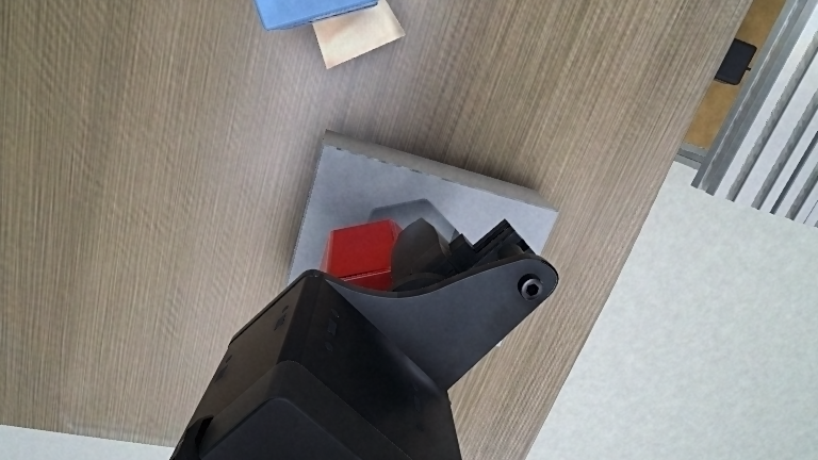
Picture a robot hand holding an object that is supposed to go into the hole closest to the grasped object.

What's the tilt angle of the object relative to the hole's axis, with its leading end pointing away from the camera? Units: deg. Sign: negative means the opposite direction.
0

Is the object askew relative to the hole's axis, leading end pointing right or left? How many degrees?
0°

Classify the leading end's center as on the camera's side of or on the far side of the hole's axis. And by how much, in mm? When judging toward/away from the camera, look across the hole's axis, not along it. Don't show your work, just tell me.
3.8 mm to the camera's side
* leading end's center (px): (373, 271)
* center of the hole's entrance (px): (408, 246)
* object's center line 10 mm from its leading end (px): (374, 283)
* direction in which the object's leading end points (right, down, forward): [-0.11, -0.37, 0.92]
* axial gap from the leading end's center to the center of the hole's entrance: 24.9 mm
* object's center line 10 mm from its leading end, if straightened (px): (374, 283)
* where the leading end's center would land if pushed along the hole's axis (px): (370, 245)
